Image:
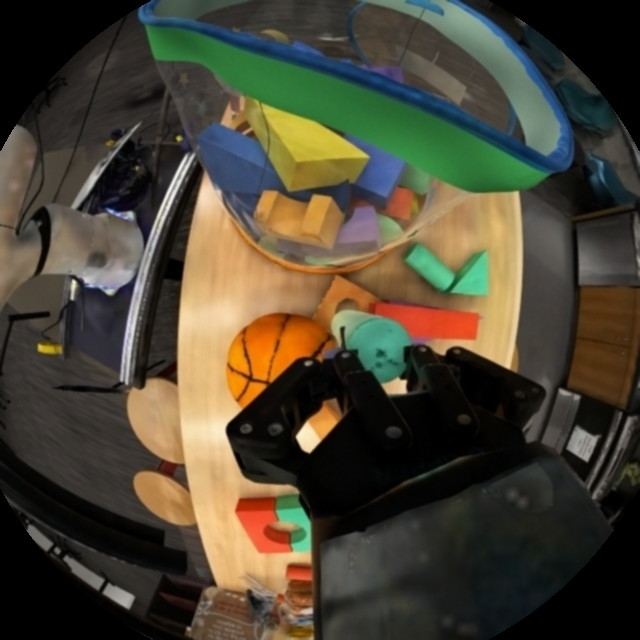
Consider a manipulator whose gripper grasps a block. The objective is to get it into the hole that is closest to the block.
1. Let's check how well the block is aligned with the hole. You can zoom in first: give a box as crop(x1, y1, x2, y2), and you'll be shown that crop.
crop(310, 270, 410, 370)
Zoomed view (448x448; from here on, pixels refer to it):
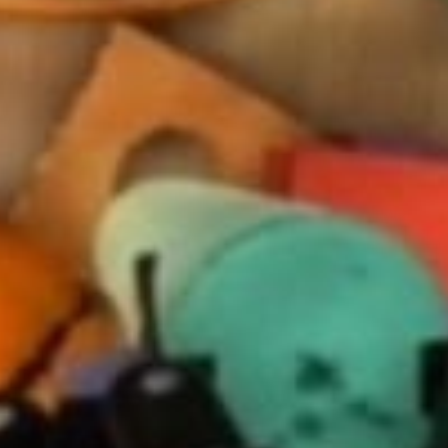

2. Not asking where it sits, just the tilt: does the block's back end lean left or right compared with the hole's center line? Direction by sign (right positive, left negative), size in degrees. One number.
-2.4

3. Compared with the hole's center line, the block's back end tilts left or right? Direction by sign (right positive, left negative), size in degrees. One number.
-2.4

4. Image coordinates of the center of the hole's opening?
(175, 190)

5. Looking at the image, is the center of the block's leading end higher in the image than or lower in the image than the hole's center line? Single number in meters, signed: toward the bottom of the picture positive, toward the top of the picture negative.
+0.0127

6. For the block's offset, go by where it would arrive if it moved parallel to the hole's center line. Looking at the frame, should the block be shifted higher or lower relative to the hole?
Higher

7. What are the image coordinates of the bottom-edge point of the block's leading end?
(166, 321)

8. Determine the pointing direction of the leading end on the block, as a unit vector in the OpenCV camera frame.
[-0.01, -0.06, 1.00]

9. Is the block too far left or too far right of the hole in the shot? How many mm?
Left, 10.3 mm

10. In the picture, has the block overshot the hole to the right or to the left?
It has overshot to the left.

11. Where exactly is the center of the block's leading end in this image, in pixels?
(166, 249)

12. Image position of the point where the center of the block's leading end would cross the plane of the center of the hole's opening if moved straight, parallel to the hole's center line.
(141, 233)

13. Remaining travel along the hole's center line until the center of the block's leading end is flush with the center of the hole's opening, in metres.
Hard to tell when looking along the axis: roughly 0.0290 to 0.0640 m. A look from the side would help.

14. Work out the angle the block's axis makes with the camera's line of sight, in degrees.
8.3°
